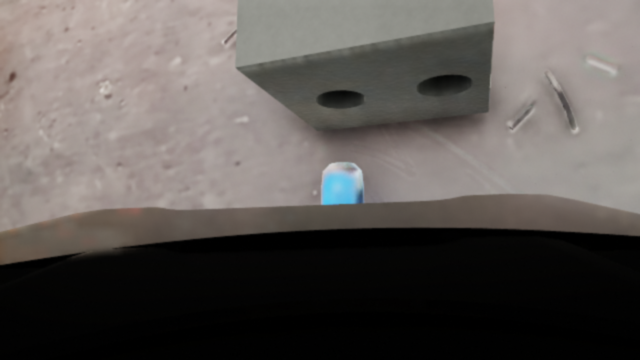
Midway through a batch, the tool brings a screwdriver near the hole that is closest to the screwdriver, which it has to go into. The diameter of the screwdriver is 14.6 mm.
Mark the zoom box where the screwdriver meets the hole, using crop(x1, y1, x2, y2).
crop(220, 20, 410, 210)
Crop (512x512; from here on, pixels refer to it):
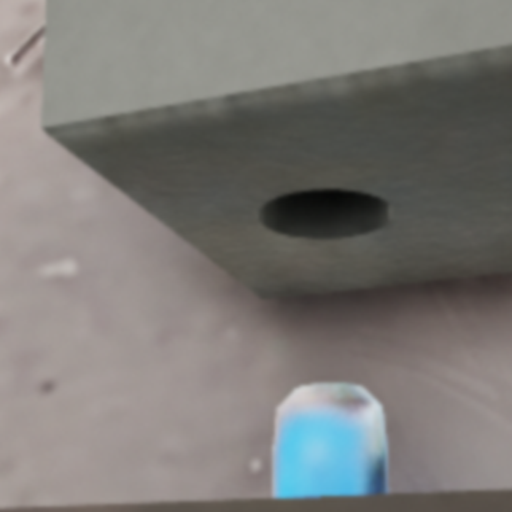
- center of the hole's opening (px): (325, 215)
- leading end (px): (329, 385)
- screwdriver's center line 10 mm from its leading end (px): (330, 462)
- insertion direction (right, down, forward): [0.00, -0.98, 0.18]
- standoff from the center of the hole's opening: 23.9 mm
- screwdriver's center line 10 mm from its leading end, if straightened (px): (330, 462)
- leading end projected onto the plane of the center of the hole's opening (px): (327, 209)
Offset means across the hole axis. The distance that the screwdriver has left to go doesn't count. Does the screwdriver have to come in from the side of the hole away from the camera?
No
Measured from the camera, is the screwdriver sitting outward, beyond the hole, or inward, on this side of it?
Inward
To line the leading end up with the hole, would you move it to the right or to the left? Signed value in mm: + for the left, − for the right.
0.3
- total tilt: 1.1°
